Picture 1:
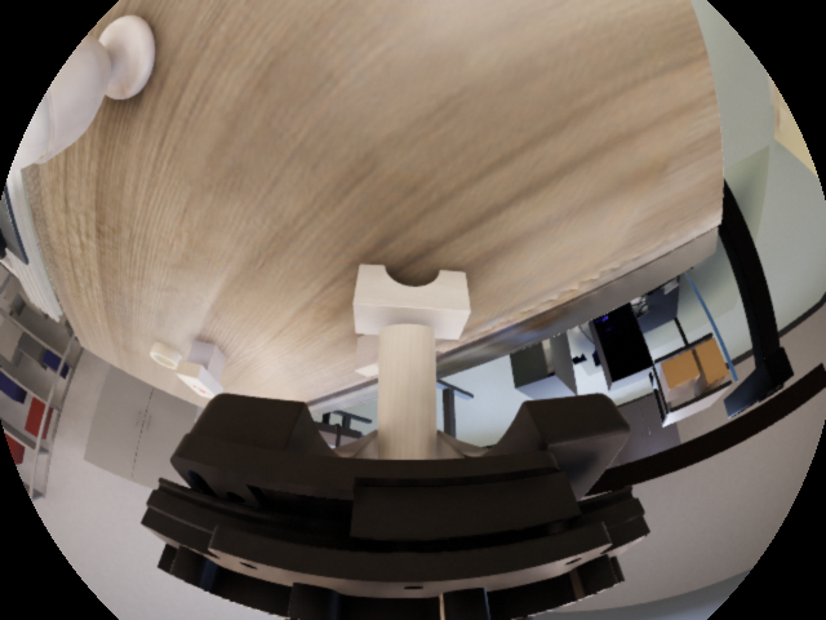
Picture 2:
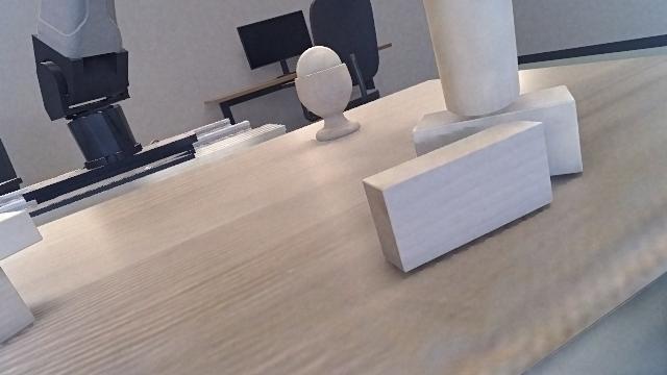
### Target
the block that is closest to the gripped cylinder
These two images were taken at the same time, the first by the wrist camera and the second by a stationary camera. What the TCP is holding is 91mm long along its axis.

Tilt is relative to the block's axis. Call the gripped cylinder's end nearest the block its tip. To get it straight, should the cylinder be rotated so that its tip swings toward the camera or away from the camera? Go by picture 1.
Away from the camera

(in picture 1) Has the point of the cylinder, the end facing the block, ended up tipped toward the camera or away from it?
Toward the camera

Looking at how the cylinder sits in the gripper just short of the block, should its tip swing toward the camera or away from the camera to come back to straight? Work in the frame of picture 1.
Its tip should swing 17° away from the camera.

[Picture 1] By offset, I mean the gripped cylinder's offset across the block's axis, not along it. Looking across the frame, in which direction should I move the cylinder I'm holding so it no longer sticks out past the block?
To the right.

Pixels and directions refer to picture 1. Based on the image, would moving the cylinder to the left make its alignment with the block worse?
Yes
